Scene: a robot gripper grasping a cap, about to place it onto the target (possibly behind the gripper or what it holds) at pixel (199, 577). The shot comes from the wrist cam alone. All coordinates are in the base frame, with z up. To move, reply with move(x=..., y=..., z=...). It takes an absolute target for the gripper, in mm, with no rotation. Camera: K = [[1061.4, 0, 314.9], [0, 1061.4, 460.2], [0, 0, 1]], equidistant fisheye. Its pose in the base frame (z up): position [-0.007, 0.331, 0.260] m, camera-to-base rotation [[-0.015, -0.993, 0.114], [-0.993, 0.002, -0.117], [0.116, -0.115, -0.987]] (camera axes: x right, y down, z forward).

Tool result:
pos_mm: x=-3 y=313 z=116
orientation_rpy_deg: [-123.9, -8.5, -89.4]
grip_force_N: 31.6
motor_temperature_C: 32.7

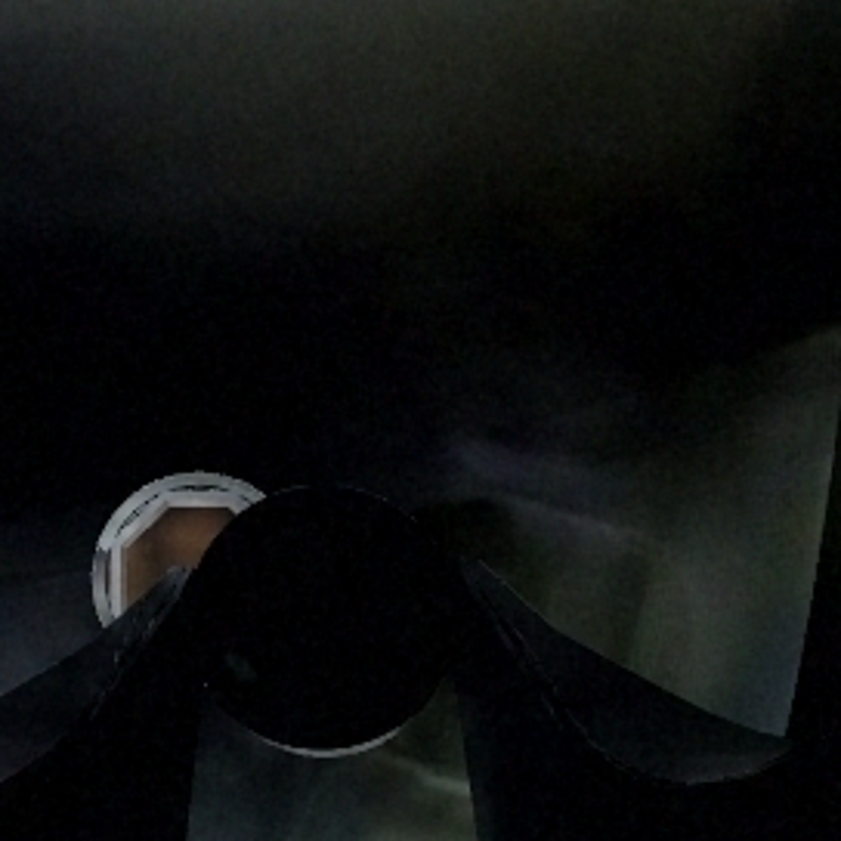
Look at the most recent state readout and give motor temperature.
32.7 C

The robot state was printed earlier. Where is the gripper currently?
x=-3 y=313 z=116

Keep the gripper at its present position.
move(x=-3, y=313, z=116)

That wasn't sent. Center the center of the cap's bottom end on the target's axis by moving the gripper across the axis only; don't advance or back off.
move(x=6, y=331, z=116)
